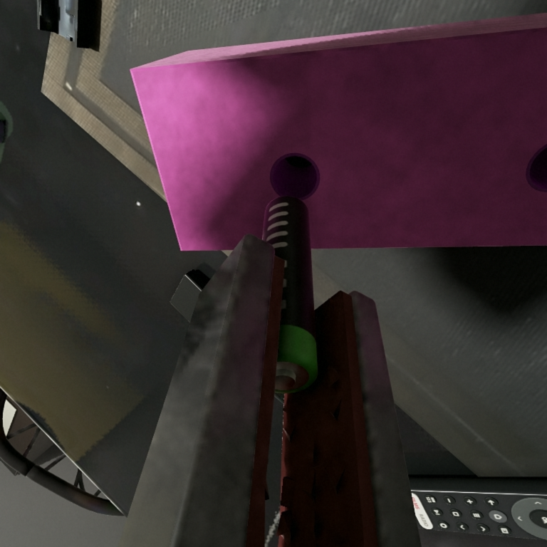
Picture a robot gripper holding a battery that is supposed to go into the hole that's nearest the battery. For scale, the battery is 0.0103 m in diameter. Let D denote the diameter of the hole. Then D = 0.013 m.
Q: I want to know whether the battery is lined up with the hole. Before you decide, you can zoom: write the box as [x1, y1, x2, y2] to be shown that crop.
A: [180, 110, 480, 410]
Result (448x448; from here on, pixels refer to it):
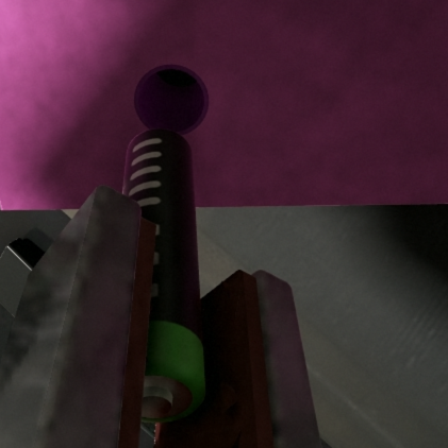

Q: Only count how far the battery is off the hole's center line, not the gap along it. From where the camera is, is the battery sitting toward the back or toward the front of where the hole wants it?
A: front

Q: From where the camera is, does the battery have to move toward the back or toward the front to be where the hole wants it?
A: back

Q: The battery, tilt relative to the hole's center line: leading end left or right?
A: Left

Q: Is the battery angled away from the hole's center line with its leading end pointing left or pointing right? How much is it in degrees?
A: 6° left

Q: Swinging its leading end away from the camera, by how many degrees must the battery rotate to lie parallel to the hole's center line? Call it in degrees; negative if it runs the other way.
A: 6

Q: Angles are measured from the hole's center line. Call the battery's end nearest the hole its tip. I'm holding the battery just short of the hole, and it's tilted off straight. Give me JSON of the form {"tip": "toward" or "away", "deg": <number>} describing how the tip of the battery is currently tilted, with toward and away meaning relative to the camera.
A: {"tip": "toward", "deg": 6}

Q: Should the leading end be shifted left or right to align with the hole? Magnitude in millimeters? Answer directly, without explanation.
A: 0.0 mm

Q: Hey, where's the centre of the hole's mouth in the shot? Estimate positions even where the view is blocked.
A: [171, 101]

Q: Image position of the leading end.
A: [159, 155]

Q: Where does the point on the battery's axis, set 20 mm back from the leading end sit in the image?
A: [157, 240]

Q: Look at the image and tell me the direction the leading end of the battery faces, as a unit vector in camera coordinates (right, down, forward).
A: [0.04, -0.67, 0.74]

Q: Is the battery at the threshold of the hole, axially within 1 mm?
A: No

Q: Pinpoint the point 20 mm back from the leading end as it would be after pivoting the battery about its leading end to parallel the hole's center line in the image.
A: [143, 225]

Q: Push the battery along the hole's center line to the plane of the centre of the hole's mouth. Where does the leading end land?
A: [173, 91]
